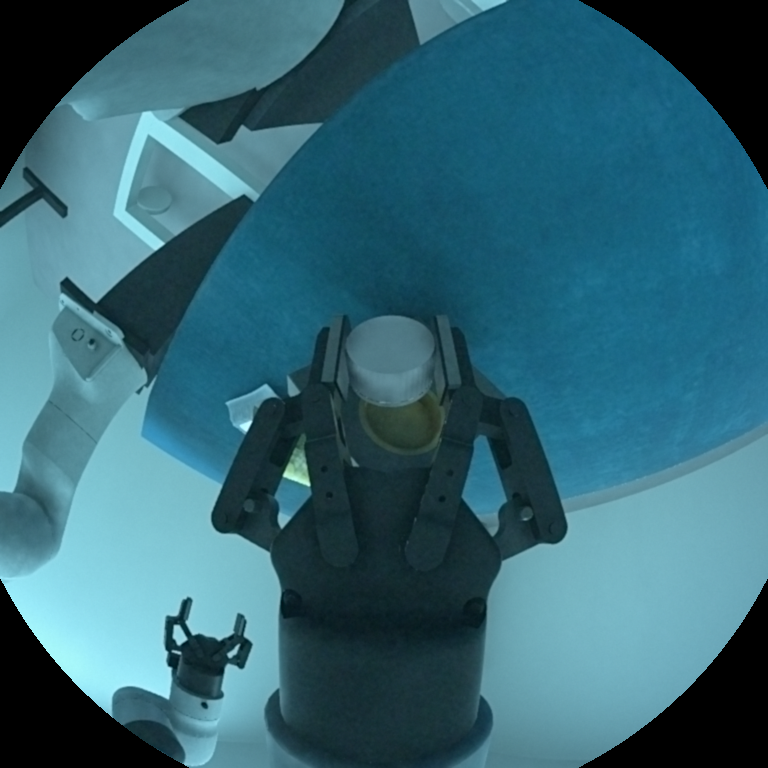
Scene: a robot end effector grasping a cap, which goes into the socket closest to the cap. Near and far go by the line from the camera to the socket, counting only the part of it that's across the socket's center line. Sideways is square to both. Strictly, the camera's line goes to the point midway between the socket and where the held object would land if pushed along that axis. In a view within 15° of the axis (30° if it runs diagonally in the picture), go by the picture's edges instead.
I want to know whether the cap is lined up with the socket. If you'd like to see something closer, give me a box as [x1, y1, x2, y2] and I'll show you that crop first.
[270, 260, 510, 500]
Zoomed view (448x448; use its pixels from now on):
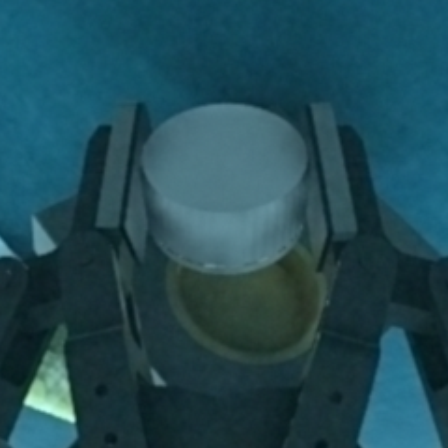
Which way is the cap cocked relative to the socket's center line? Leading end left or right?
right
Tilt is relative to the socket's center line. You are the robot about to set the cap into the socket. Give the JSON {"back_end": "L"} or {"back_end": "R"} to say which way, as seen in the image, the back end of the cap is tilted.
{"back_end": "L"}
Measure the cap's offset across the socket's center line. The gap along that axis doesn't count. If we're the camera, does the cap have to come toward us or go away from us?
away from us
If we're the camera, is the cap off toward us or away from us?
toward us
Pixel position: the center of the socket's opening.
(250, 286)
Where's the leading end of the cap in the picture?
(226, 212)
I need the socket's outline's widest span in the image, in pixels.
148 px
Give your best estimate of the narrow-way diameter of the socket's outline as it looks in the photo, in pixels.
120 px
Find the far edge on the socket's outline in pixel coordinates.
(271, 234)
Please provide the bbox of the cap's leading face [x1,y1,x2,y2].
[149, 160, 304, 275]
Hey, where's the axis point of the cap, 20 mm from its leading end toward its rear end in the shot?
(224, 155)
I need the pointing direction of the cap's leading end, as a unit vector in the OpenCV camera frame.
[0.04, 0.66, 0.75]
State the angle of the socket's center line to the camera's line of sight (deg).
36 degrees
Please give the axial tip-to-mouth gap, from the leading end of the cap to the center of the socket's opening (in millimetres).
34.1 mm
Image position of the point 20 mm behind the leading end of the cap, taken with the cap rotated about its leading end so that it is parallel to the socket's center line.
(245, 159)
